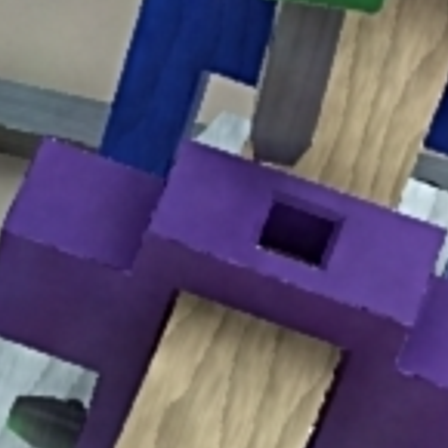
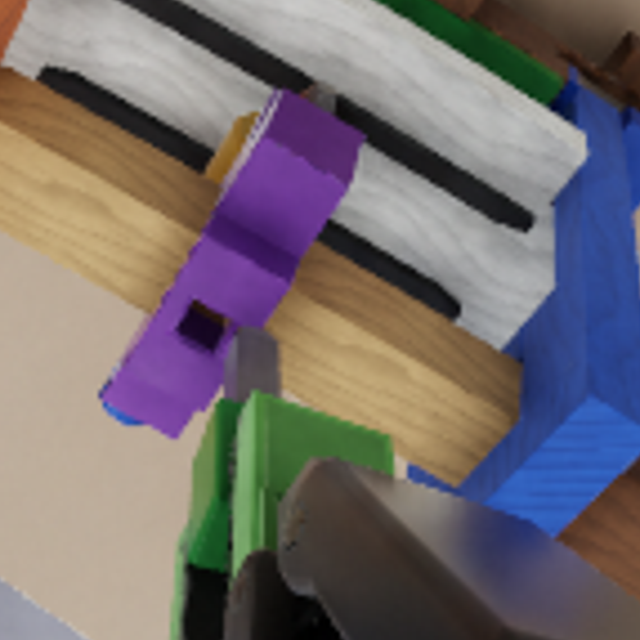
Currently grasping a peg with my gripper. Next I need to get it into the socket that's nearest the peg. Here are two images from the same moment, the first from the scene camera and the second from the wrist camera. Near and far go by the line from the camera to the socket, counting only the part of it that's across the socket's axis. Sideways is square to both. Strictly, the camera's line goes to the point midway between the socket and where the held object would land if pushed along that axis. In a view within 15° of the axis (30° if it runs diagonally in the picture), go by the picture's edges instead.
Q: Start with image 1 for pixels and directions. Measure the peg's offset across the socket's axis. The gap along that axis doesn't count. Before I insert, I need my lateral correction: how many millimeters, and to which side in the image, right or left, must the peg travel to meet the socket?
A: 6.0 mm, right

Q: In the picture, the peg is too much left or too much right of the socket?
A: Too much left

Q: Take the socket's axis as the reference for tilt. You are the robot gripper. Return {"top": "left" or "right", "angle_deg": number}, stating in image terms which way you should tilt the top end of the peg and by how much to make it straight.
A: {"top": "right", "angle_deg": 5}

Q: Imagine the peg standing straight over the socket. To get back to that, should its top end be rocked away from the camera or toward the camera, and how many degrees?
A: Toward the camera, 11 degrees.

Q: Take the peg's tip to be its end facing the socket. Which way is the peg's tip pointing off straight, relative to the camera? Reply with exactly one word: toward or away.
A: toward

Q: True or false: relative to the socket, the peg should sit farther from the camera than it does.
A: False

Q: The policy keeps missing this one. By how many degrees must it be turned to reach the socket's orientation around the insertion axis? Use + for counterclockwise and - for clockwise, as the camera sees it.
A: -11°
